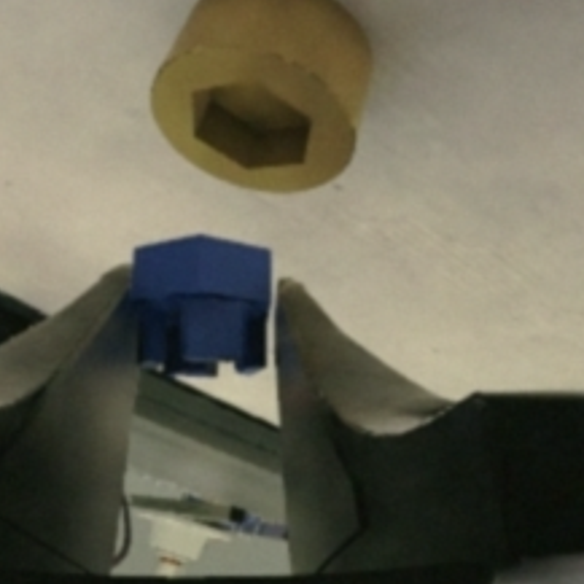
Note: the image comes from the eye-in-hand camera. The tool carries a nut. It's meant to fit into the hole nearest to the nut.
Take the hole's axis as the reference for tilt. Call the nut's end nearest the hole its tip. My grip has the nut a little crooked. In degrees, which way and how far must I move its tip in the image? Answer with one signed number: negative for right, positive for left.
-17°
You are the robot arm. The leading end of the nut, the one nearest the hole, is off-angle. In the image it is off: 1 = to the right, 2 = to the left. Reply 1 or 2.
2
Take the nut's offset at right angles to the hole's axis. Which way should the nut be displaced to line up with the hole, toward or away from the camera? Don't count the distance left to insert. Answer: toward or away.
toward
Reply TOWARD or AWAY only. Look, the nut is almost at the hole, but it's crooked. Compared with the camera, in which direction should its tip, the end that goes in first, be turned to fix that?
AWAY
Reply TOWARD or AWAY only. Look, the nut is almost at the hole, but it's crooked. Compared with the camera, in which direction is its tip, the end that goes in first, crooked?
TOWARD
